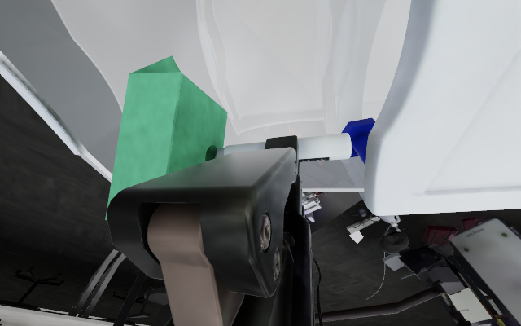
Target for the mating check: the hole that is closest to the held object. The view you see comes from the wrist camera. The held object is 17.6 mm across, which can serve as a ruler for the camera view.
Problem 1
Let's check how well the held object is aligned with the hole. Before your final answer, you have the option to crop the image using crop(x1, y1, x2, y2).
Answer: crop(180, 100, 280, 200)
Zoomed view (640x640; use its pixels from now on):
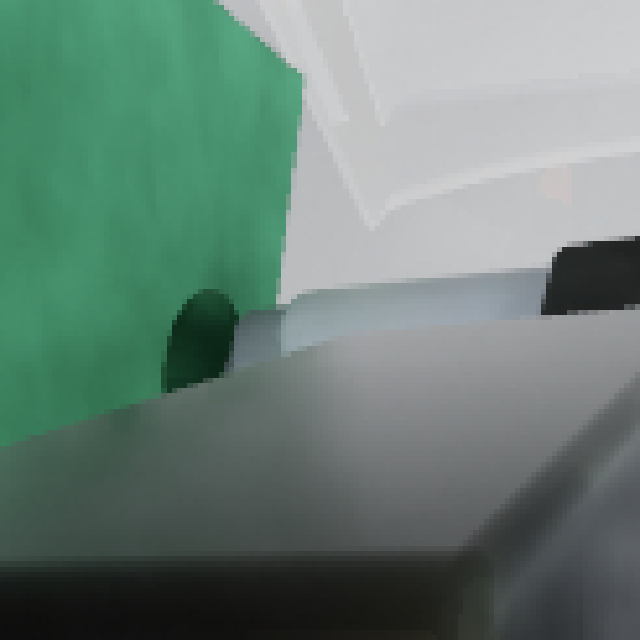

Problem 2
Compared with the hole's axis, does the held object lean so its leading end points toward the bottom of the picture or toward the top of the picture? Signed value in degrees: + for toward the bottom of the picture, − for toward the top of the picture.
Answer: 9

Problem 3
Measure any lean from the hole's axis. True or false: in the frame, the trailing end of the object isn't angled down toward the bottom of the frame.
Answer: True

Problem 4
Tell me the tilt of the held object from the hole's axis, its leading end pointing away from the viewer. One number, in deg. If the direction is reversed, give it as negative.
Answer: 3

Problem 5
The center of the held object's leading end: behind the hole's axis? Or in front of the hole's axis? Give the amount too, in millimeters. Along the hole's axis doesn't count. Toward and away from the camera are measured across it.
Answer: Behind, 2.3 mm
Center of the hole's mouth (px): x=206, y=369
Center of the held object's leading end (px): x=227, y=368
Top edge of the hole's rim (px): x=214, y=288
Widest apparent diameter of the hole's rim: 161 px
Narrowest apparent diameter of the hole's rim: 81 px
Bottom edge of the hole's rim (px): x=199, y=449
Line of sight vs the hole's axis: 61°
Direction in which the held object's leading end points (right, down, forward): [-0.95, 0.07, 0.29]
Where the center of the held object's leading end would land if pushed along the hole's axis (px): x=216, y=367
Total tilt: 10°
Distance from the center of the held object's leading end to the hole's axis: 2.4 mm
